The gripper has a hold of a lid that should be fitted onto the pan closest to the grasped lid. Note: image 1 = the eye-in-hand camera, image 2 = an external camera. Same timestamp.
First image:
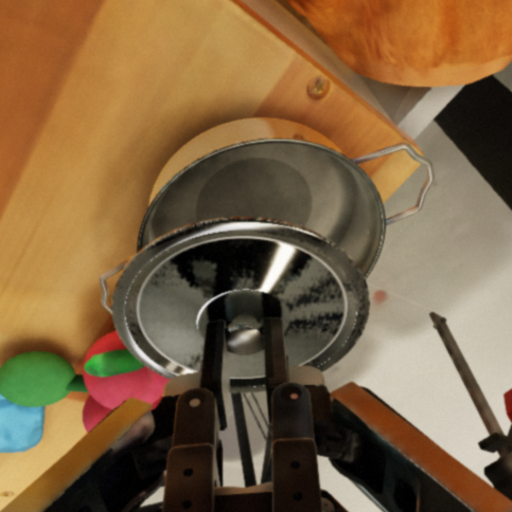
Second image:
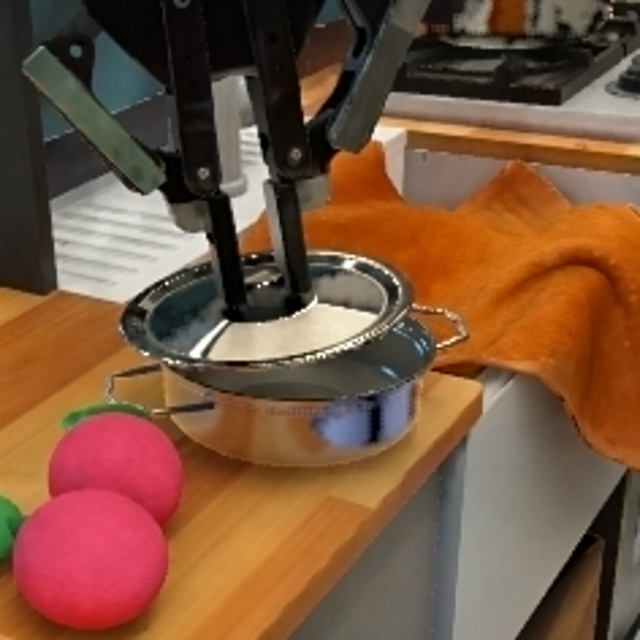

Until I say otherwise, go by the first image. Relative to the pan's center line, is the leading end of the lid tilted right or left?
right
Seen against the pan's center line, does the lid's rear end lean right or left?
left
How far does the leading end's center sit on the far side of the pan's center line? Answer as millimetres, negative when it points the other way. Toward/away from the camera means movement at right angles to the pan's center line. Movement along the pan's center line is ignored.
13.3
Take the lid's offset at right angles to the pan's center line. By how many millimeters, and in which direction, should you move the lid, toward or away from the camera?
13.3 mm toward the camera
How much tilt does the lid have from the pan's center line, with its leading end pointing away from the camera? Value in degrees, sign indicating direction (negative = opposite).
1
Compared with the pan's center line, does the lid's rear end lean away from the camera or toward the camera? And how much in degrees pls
1 degree toward
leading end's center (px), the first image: (244, 316)
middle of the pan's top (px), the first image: (267, 254)
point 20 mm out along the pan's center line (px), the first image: (276, 288)
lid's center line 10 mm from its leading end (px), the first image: (244, 335)
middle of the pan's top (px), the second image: (290, 338)
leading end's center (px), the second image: (264, 310)
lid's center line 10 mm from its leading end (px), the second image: (260, 283)
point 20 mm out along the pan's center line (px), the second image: (291, 286)
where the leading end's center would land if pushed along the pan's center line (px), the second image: (263, 357)
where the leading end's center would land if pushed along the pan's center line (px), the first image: (238, 285)
